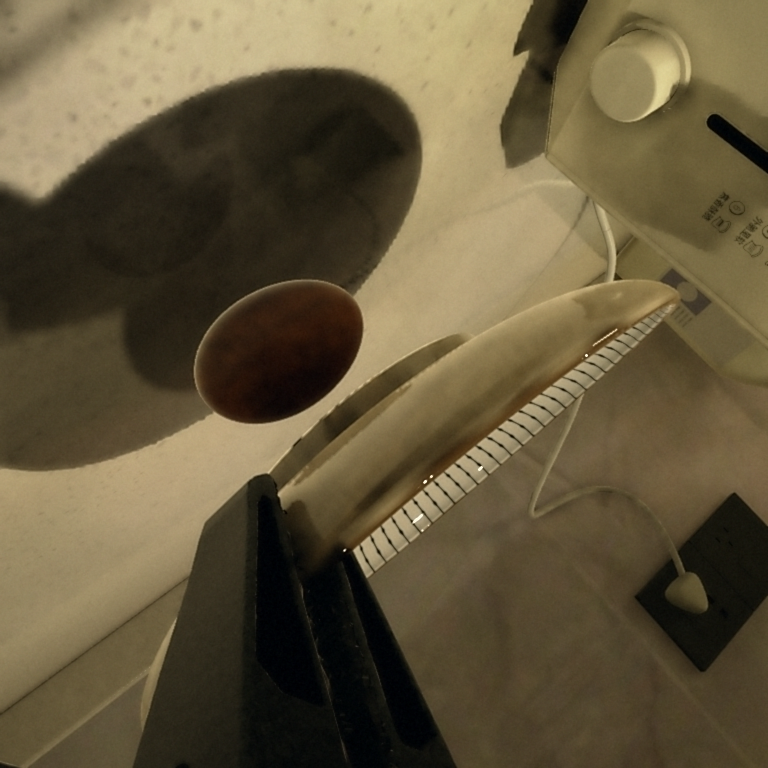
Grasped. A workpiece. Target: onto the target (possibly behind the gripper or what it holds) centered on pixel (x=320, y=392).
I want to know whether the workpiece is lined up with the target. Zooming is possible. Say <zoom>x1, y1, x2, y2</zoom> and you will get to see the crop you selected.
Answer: <zoom>170, 270, 510, 610</zoom>
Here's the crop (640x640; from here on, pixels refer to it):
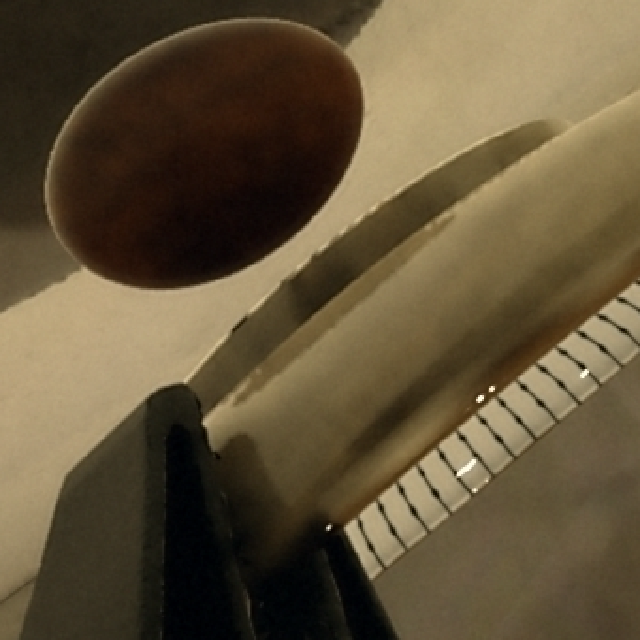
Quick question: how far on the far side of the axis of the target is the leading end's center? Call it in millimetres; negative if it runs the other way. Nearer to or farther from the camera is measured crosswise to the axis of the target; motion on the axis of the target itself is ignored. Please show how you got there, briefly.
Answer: Leading end at [361, 300], target at [282, 230]
Gap along the axis ≈ 21.8 mm
Pushed straight on, it lands at [276, 198]
Its miss has a component of 28.4 px toward the camera
Scale that way ≈ 1.69 px/mm
Offset = 28.4 / 1.69 = 16.8 mm
So: -16.8
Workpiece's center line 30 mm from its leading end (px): [484, 448]
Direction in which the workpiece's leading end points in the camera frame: [-0.63, -0.74, 0.22]
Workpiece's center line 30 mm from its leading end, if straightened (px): [484, 448]
